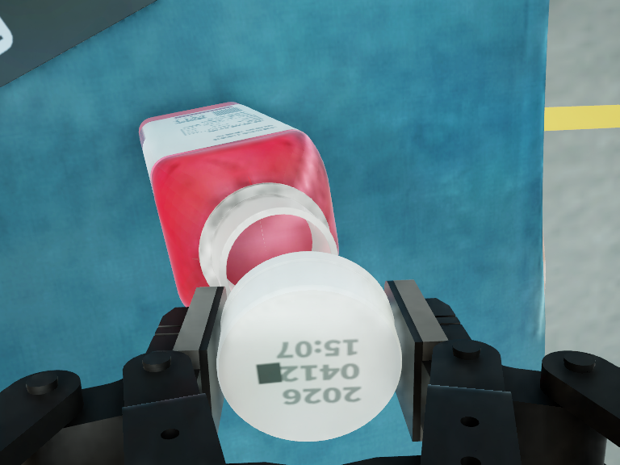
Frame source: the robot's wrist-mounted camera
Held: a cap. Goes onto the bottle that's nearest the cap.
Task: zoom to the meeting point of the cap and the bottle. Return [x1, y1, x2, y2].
[90, 125, 430, 465]
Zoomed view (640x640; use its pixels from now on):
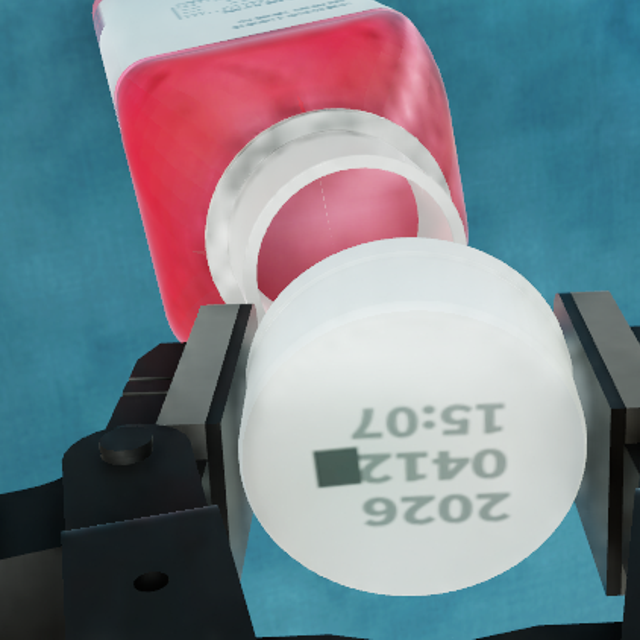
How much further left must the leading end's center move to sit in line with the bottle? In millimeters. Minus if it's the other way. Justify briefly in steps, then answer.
Leading end at (408, 382), bottle at (358, 267)
Gap along the axis ≈ 29.6 mm
Pushed straight on, it lands at (353, 301)
Its miss has a component of 4.9 px left
Scale that way ≈ 6.66 px/mm
Offset = 4.9 / 6.66 = 0.7 mm
Answer: -0.7
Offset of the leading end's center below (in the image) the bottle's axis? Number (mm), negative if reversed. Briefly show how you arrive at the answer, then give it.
Leading end at (408, 382), bottle at (358, 267)
Gap along the axis ≈ 29.6 mm
Pushed straight on, it lands at (353, 301)
Its miss has a component of 33.6 px down in the image
Scale that way ≈ 6.44 px/mm
Offset = 33.6 / 6.44 = 5.2 mm
Answer: 5.2
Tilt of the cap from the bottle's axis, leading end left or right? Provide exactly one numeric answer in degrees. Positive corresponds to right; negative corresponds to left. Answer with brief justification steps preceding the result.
Leading end at (408, 382)
10 mm back along its center line: (411, 428)
If it were straight, that would be at (432, 416)
The difference has a component of 19.5 px left
At about 8.25 px/mm, that's 19.5 / 8.25 = 2.4 mm
Its tail end leans asin(2.4 / 10) = 14° that way, so its leading end points right
Answer: 14
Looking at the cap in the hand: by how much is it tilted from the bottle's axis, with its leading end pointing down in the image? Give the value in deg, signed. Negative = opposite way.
-8
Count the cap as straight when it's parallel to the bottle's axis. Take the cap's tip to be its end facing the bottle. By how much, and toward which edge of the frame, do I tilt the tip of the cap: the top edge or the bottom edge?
8° toward the bottom edge
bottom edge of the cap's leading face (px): (408, 513)
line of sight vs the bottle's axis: 23°
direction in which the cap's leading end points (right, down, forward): [-0.04, -0.40, 0.91]
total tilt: 16°
